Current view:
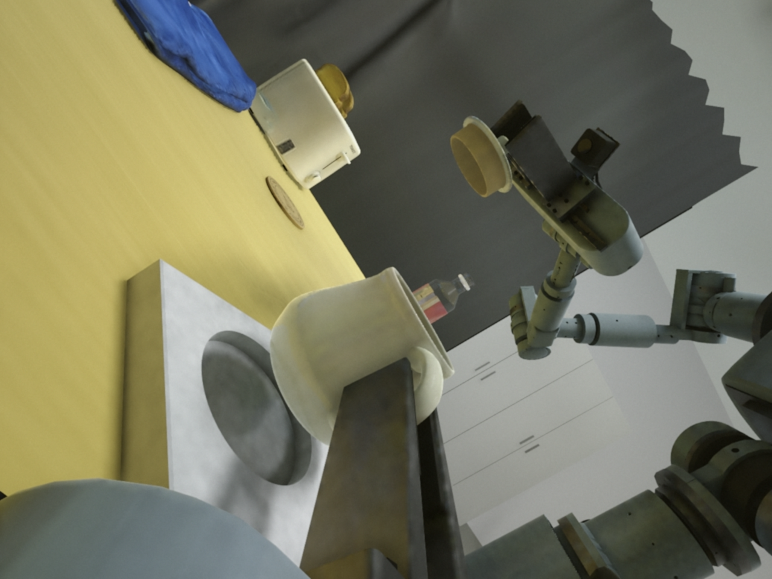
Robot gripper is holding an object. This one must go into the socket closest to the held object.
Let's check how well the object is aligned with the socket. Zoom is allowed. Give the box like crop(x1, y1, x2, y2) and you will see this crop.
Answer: crop(120, 209, 490, 579)
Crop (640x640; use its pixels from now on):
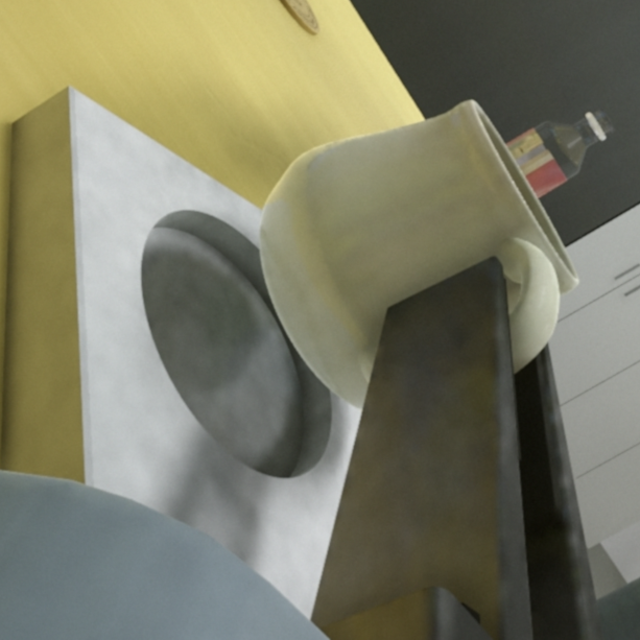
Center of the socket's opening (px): (248, 333)
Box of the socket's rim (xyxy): [141, 209, 331, 477]
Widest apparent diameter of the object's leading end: 220 px
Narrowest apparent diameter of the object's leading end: 90 px
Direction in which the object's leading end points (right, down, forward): [-0.86, 0.51, 0.11]
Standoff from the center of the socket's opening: 20 mm
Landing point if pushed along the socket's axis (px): (272, 336)
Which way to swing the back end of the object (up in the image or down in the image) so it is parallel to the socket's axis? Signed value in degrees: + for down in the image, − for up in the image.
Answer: -1
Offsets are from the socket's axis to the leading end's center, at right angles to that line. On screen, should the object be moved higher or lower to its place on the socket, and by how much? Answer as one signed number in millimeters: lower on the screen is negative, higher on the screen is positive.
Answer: +4 mm
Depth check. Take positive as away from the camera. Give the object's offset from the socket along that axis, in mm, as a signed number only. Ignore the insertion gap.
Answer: +12
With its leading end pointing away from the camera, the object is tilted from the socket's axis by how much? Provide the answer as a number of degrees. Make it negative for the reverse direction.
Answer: 2
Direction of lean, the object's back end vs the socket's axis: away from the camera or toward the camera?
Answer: Toward
